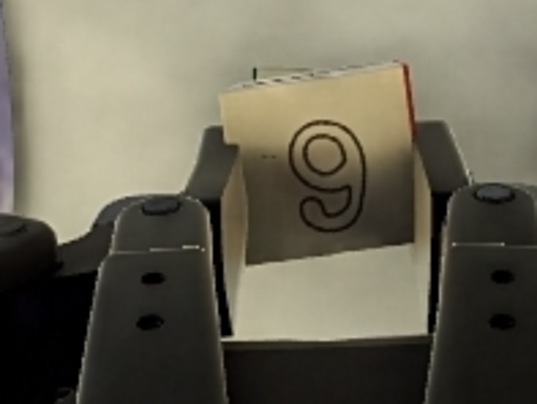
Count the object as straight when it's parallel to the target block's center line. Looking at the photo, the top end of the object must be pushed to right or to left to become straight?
left
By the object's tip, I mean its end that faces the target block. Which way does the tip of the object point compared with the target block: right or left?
Left
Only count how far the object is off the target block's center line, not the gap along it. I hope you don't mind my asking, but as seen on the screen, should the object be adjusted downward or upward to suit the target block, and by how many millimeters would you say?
Upward, 2 mm
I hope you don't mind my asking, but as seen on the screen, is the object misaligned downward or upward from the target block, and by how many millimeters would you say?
Downward, 2 mm
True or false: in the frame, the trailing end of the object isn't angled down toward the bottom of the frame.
False
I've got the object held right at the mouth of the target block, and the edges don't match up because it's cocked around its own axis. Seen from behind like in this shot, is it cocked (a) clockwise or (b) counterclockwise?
b
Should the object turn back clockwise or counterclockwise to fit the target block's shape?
clockwise
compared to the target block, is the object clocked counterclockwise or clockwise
counterclockwise
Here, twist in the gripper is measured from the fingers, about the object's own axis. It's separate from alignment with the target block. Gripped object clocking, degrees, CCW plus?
+7°
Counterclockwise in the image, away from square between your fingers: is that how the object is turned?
Yes
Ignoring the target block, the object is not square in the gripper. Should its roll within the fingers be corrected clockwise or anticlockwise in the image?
Clockwise
